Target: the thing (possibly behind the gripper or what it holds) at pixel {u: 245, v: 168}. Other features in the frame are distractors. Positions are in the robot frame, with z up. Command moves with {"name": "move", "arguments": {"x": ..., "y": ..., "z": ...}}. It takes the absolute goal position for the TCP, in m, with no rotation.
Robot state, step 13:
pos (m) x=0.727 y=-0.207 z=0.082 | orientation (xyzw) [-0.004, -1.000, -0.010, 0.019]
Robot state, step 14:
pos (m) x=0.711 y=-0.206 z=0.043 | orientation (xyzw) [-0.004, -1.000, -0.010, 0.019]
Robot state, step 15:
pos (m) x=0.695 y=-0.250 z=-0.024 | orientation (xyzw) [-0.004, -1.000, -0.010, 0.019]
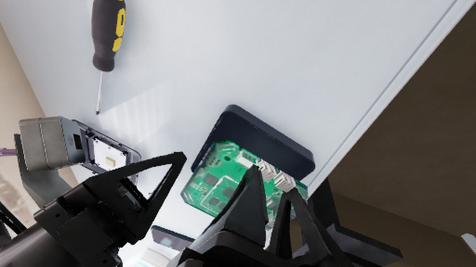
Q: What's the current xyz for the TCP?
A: x=0.695 y=-0.250 z=-0.024
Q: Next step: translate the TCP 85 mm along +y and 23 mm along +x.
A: {"name": "move", "arguments": {"x": 0.718, "y": -0.165, "z": -0.024}}
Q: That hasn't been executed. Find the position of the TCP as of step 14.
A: x=0.711 y=-0.206 z=0.043
